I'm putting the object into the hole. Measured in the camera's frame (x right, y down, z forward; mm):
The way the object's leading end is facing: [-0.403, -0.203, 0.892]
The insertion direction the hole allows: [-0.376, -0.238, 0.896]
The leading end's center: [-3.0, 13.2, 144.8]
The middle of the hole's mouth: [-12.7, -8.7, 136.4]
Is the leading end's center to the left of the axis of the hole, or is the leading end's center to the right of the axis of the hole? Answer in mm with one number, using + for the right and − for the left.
10

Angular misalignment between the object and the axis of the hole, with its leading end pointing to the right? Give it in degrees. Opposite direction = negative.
-2

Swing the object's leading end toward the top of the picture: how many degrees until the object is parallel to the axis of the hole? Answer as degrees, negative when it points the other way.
2

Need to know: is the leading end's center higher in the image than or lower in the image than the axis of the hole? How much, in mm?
lower, 23 mm
